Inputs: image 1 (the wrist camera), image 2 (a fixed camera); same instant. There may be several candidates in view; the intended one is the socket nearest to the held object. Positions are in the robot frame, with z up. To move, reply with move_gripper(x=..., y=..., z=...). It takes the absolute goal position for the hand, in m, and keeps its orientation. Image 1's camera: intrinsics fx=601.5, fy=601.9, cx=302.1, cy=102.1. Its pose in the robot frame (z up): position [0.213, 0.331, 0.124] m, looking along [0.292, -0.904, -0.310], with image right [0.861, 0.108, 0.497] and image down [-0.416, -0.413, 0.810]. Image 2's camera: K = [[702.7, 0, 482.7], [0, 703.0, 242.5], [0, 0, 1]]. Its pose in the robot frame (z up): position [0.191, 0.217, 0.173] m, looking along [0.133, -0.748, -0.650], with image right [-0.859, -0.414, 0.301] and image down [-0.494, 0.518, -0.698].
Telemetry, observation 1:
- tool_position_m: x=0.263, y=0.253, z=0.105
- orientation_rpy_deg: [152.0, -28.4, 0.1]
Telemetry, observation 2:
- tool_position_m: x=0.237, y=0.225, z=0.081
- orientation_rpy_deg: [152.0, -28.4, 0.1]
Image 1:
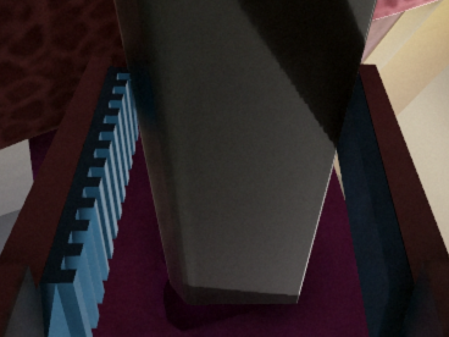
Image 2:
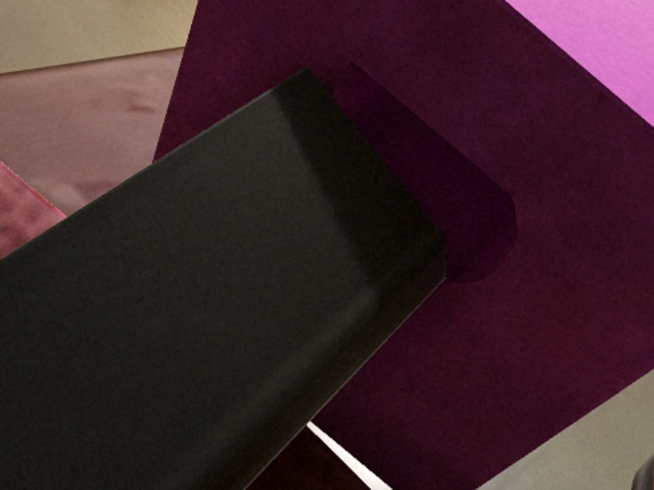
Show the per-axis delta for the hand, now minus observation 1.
x=-0.026, y=-0.028, z=-0.024
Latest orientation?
[152.0, -28.4, 0.1]
